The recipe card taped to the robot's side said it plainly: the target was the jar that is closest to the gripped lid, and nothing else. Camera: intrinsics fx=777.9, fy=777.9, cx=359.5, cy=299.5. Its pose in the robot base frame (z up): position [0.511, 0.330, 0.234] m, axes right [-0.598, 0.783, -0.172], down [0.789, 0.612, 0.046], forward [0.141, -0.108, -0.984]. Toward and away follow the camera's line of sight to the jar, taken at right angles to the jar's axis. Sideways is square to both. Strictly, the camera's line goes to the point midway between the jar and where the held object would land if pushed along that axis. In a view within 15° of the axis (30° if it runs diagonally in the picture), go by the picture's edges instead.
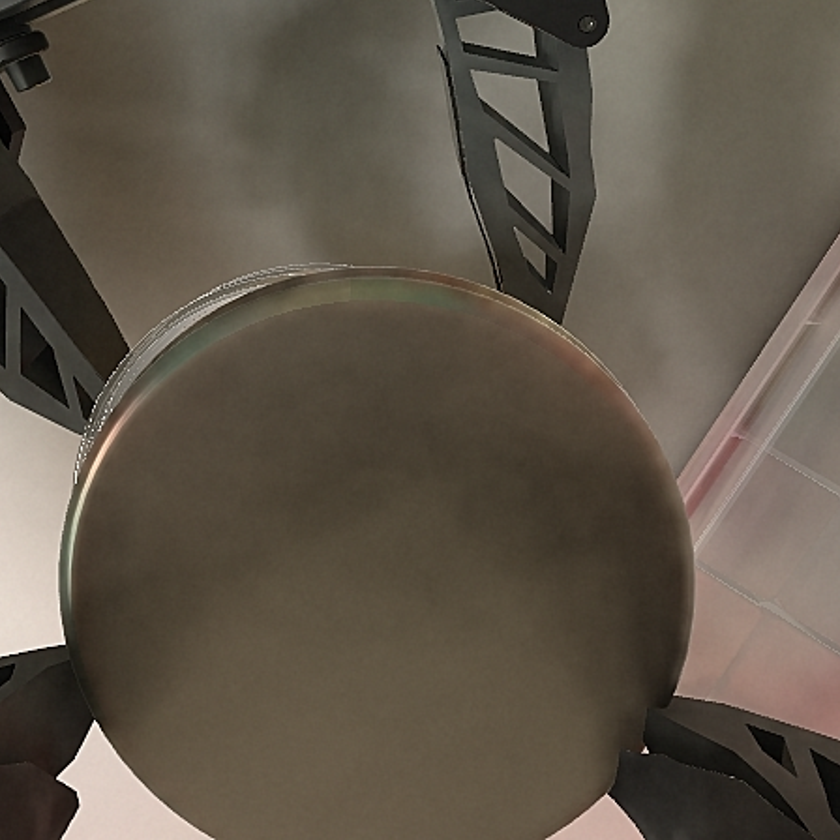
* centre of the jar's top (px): [305, 530]
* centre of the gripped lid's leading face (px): [374, 565]
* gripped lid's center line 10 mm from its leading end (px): [374, 602]
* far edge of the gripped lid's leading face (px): [238, 804]
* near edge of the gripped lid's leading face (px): [523, 302]
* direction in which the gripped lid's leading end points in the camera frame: [0.02, -0.13, 0.99]
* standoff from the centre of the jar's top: 12.6 mm
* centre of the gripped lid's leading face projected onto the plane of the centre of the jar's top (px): [387, 534]
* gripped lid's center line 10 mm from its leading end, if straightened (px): [362, 595]
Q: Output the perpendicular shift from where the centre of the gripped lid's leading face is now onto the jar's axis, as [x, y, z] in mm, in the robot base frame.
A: [8.1, -10.2, 0.0]
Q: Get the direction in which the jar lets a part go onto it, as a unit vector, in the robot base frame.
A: [0.00, 0.00, -1.00]
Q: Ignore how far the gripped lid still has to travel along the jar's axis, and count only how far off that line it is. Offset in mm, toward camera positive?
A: 6.4 mm
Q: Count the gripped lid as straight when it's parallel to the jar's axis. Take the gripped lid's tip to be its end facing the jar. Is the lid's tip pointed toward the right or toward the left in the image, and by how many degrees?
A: Toward the left, 10°
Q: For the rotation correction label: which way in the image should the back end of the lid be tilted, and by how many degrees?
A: Left, 10°
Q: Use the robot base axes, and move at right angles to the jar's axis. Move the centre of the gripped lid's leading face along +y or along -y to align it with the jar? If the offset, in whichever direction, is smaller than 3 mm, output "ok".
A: -y
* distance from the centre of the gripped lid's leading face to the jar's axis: 13.0 mm
